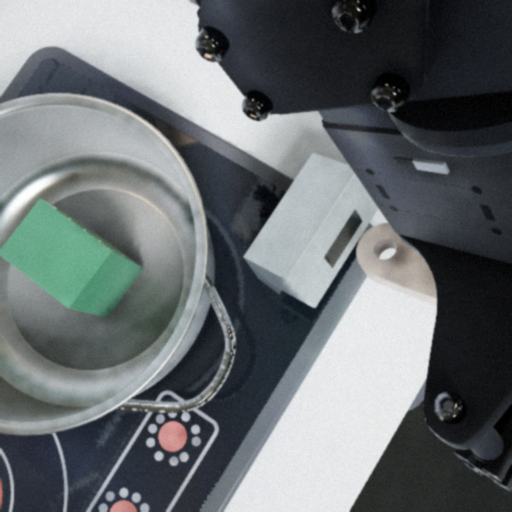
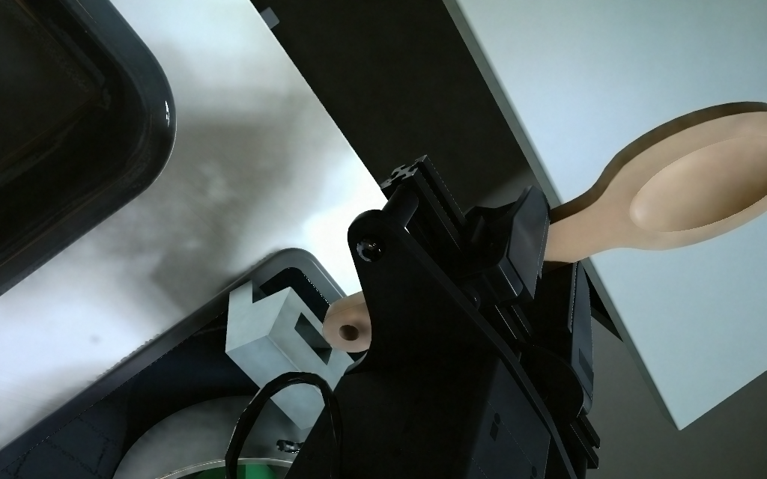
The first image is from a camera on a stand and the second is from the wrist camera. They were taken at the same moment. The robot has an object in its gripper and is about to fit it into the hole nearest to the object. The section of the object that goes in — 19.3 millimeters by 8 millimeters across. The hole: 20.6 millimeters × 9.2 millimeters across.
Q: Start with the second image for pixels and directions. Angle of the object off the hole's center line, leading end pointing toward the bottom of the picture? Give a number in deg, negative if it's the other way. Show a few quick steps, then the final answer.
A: Leading end at (329, 334)
50 mm back along its center line: (450, 283)
If it were straight, that would be at (450, 286)
The difference has a component of 2.5 px toward the top of the picture
At about 3.08 px/mm, that's 2.5 / 3.08 = 0.8 mm
Its rear end leans asin(0.8 / 50) = 1° that way, so its leading end points toward the bottom of the picture
Answer: 1

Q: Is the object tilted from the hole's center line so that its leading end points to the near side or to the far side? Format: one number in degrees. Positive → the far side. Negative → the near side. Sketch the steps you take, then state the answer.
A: If it were straight, the object would be seen about 57° from end-on
It's seen about 58° from end-on
Its rear end leans 58 - 57 = 1° to the far side, so its leading end points to the near side
Answer: -1

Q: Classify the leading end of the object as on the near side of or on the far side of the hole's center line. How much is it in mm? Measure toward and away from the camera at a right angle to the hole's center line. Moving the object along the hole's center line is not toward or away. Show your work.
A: The second image: leading end at (329, 334), hole at (314, 338)
The first image: leading end at (363, 243), hole at (343, 238)
Let g be the gap along the axis, d the offset away from the second image's camera, and s the offset downward in the second image
s ≈ 0.5 mm
In the second image it looks 5.8 mm out along the axis: 0.82 g + 0.57 d = 5.8
In the first image it looks -1.3 mm across the axis (down is positive): 0.76 d + 0.64 s = -1.3
Solving: g = 8.6 mm, d = -2.1 mm
Answer: 2.1 mm to the near side
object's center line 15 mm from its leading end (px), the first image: (402, 259)
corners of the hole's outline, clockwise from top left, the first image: (355, 208), (362, 221), (332, 268), (323, 257)
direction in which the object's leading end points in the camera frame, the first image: [-0.73, -0.37, 0.57]
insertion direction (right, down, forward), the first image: [-0.72, -0.38, 0.58]
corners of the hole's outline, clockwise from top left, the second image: (301, 311), (332, 348), (327, 365), (294, 328)
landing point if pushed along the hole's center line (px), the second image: (311, 341)
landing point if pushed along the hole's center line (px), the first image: (343, 234)
